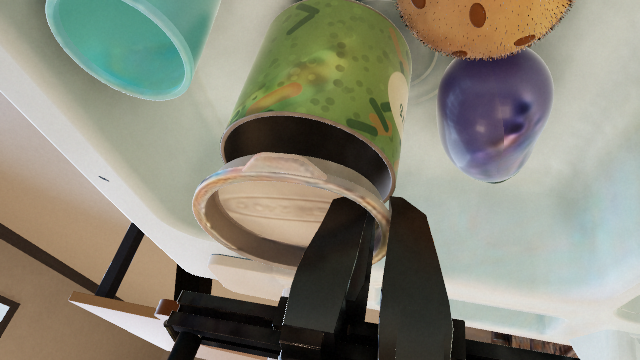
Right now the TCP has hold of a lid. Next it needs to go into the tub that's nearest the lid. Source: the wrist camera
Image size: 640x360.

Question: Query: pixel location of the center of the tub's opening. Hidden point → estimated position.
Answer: x=306, y=172
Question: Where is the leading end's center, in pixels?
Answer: x=297, y=204
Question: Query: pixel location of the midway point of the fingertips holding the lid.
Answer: x=382, y=220
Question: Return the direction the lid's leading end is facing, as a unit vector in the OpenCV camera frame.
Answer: [0.15, -0.81, 0.57]
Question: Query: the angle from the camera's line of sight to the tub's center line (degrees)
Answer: 58.4°
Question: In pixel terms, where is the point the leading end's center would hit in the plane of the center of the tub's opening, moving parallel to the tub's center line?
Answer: x=307, y=171
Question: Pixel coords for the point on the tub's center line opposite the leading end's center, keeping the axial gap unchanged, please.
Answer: x=296, y=206
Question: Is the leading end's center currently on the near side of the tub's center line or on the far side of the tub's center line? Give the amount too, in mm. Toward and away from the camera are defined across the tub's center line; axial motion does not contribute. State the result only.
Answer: near side, 1.3 mm
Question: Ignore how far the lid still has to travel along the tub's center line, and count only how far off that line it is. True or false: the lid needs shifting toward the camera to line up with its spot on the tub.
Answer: False
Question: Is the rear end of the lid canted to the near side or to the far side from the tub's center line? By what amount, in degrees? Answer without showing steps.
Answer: near side, 4.0°
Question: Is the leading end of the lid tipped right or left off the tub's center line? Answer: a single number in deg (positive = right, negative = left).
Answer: -3.2
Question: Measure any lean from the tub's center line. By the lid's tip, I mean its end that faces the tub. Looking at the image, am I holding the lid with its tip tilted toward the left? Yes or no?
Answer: Yes
